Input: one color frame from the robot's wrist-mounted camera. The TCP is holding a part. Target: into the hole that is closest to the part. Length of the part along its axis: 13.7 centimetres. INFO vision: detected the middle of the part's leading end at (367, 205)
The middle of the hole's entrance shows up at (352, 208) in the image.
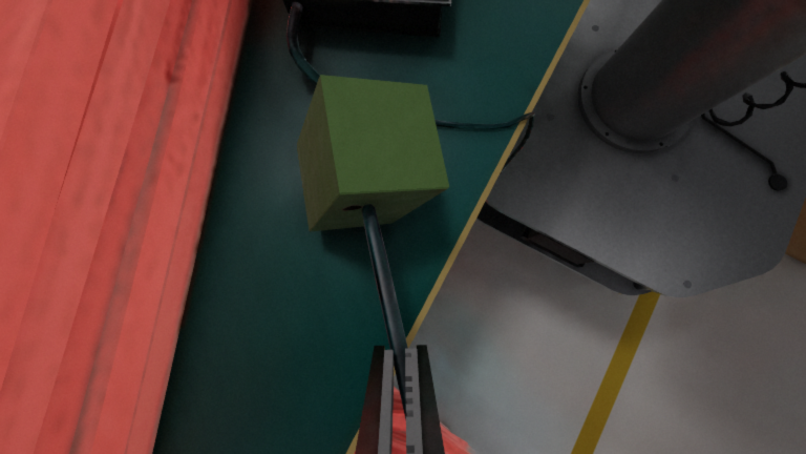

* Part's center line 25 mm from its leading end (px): (381, 266)
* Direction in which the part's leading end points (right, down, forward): [-0.23, -0.95, 0.23]
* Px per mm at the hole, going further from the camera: 0.6
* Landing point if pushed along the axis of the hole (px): (367, 204)

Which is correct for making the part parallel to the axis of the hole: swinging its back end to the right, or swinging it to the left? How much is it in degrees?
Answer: Left, 2 deg

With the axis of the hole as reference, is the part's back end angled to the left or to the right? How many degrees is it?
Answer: Right, 2 deg
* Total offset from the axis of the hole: 6.6 mm
